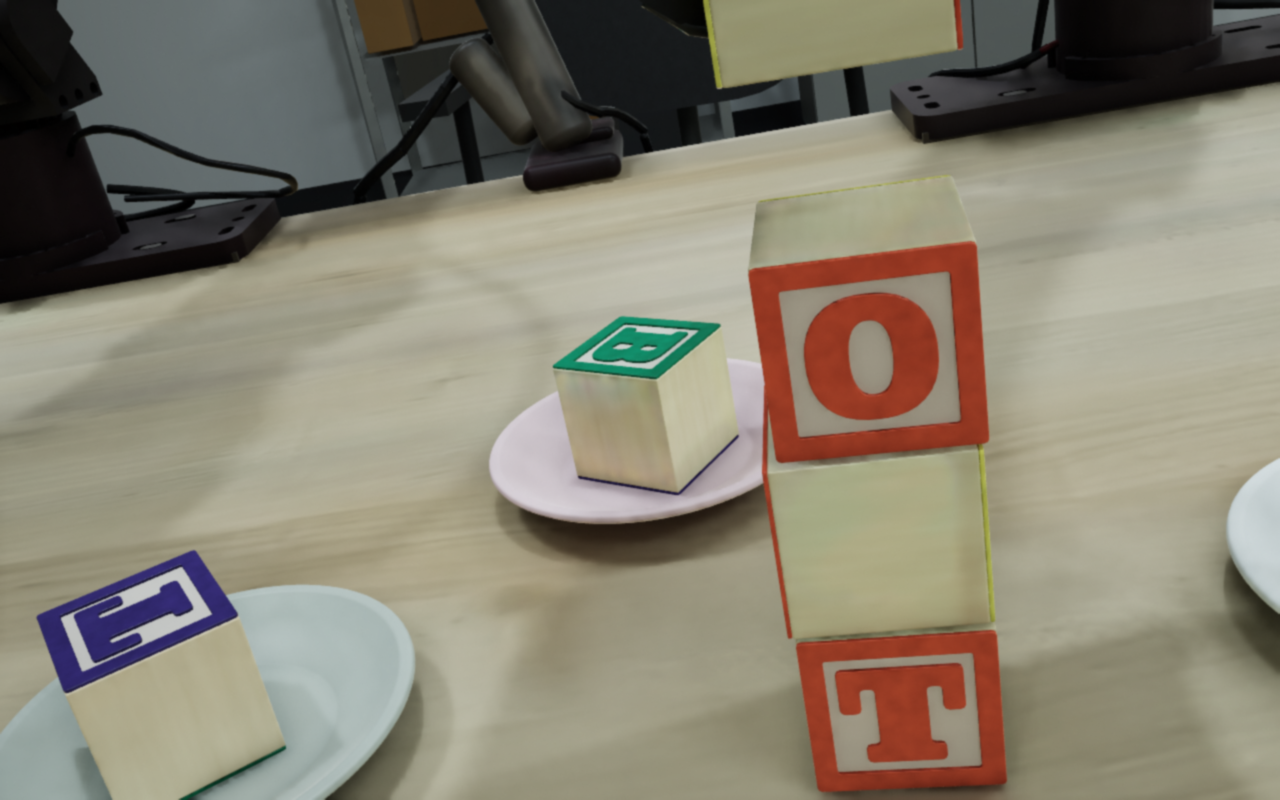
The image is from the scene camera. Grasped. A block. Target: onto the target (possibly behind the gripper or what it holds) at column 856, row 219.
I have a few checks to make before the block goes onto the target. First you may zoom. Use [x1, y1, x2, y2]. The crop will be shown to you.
[580, 0, 1070, 490]
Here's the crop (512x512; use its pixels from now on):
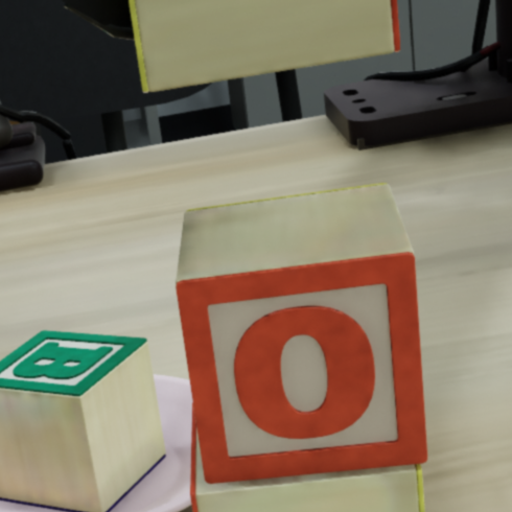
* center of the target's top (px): (288, 229)
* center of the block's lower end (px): (268, 55)
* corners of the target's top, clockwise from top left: (183, 209), (389, 181), (415, 252), (173, 283)
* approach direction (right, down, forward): [0.18, 0.89, 0.42]
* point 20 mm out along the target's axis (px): (272, 77)
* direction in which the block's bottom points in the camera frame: [0.18, 0.91, 0.38]
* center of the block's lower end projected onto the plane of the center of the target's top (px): (286, 221)
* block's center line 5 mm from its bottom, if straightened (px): (263, 14)
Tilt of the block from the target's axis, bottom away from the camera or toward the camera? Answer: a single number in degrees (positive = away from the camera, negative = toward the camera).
-3
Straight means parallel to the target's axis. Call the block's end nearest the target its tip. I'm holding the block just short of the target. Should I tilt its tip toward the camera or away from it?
Away from the camera.
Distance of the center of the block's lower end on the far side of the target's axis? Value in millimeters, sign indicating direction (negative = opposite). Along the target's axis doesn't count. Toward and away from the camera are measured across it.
3.2
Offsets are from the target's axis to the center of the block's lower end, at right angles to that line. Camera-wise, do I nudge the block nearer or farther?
nearer
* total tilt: 3°
